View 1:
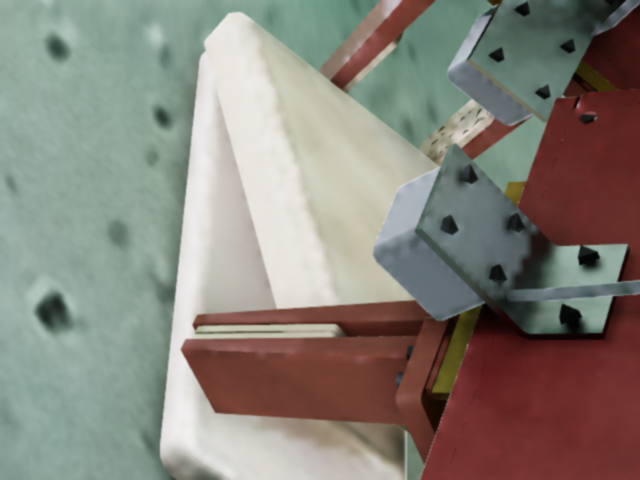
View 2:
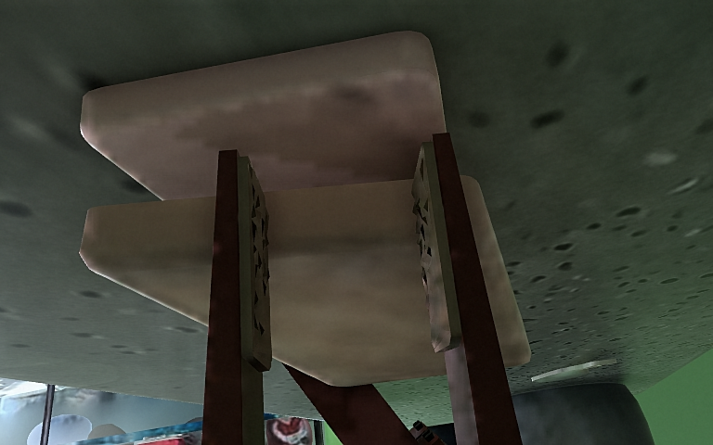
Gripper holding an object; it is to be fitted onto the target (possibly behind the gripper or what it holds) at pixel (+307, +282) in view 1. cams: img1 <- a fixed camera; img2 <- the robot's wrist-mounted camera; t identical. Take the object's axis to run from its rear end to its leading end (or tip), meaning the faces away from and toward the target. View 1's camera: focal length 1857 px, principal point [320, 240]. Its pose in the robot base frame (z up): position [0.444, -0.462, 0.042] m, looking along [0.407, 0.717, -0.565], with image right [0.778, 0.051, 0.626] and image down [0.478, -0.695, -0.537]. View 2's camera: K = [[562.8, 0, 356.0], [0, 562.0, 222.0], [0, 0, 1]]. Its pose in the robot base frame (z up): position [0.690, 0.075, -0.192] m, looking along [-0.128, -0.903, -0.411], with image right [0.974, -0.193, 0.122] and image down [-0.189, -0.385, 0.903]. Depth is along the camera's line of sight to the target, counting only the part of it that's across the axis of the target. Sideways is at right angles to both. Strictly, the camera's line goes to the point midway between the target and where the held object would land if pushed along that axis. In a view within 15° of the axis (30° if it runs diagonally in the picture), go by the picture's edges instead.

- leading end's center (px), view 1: [355, 259]
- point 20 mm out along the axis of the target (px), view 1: [352, 244]
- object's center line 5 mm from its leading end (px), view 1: [366, 248]
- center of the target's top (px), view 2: [343, 240]
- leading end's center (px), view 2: [362, 284]
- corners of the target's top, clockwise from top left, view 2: [74, 136], [434, 47], [468, 288], [307, 317]
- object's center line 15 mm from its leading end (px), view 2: [367, 329]
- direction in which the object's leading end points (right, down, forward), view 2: [-0.09, -0.84, 0.53]
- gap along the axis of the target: 16.1 mm
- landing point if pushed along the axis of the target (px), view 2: [356, 238]
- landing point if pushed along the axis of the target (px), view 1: [319, 289]

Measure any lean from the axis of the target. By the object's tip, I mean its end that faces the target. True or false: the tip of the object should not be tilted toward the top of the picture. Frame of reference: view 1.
False

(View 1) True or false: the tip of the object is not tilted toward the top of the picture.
True

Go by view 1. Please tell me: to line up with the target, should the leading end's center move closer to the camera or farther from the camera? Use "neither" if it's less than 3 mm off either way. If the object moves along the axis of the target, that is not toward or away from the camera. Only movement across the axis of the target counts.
neither

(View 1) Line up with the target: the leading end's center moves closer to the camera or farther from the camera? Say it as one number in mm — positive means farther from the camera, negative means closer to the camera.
-1.9

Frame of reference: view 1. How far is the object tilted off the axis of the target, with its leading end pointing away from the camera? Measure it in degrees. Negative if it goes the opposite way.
-7

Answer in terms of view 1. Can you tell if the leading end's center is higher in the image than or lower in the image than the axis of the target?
lower

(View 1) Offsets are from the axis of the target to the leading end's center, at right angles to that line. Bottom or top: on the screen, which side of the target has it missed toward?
bottom

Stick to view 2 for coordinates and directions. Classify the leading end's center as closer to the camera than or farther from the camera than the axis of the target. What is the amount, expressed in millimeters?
closer, 0.3 mm

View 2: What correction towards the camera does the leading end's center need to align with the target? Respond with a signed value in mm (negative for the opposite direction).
-0.3
